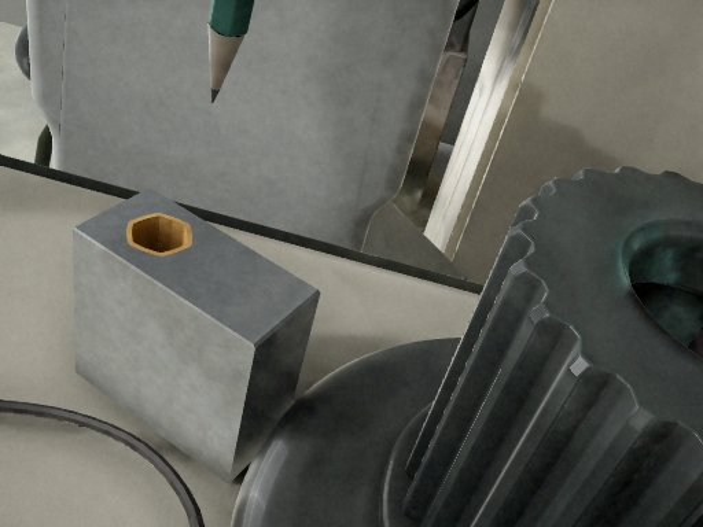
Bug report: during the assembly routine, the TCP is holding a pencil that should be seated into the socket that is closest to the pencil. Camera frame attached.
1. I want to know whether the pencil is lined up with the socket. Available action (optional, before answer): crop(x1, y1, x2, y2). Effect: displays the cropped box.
crop(20, 0, 390, 370)
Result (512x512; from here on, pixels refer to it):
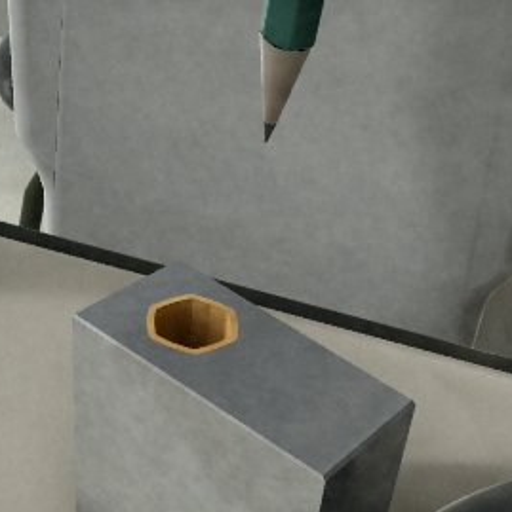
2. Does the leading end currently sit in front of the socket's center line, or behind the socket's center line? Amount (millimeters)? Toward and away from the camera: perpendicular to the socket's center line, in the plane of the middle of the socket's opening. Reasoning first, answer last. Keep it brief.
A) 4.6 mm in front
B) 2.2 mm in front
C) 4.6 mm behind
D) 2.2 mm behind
Leading end at [266, 141], socket at [192, 323]
Gap along the axis ≈ 32.2 mm
Pushed straight in, it lands at [246, 319]
Its miss has a component of 8.8 px away from the viewer
Scale that way ≈ 3.92 px/mm
Offset = 8.8 / 3.92 = 2.2 mm
Final answer: D
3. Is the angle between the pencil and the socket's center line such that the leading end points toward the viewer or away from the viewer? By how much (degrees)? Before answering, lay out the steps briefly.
Leading end at [266, 141]
20 mm back along its center line: [289, 21]
If it were straight, that would be at [281, 5]
The difference has a component of 11.8 px toward the viewer
At about 3.12 px/mm, that's 11.8 / 3.12 = 3.8 mm
Its back end leans asin(3.8 / 20) = 11° that way, so its leading end points away from the viewer
Final answer: 11° away
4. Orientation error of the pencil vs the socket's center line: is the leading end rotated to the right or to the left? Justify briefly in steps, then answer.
Leading end at [266, 141]
20 mm back along its center line: [289, 21]
If it were straight, that would be at [281, 5]
The difference has a component of 9.2 px to the right
At about 7.96 px/mm, that's 9.2 / 7.96 = 1.2 mm
Its back end leans asin(1.2 / 20) = 3° that way, so its leading end points to the left
Final answer: left
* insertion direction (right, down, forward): [-0.21, 0.75, 0.62]
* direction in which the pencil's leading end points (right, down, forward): [-0.29, 0.61, 0.74]
